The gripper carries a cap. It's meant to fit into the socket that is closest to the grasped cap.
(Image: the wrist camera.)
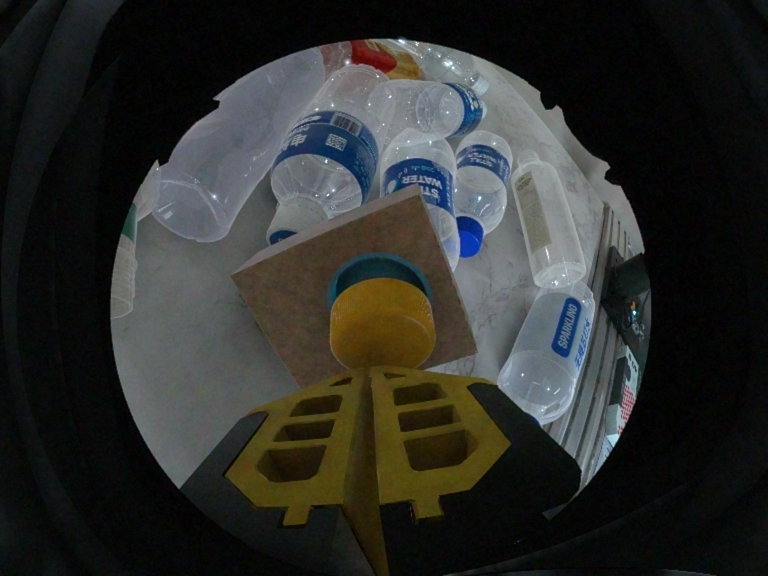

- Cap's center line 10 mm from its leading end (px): (383, 342)
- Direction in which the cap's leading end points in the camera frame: [-0.05, -0.63, 0.78]
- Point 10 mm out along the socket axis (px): (376, 317)

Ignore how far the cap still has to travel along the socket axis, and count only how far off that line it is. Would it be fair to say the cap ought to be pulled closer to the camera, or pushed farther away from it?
pushed
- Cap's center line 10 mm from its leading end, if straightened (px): (378, 335)
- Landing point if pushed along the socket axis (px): (384, 298)
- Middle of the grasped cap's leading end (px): (381, 317)
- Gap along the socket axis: 13.6 mm

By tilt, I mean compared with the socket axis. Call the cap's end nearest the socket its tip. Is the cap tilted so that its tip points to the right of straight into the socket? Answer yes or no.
no

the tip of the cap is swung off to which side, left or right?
left

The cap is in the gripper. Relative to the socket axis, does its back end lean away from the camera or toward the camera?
Away

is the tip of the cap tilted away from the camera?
no
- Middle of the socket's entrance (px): (379, 303)
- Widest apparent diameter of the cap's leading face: 100 px
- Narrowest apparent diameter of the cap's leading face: 73 px
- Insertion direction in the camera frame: [0.08, -0.41, 0.91]
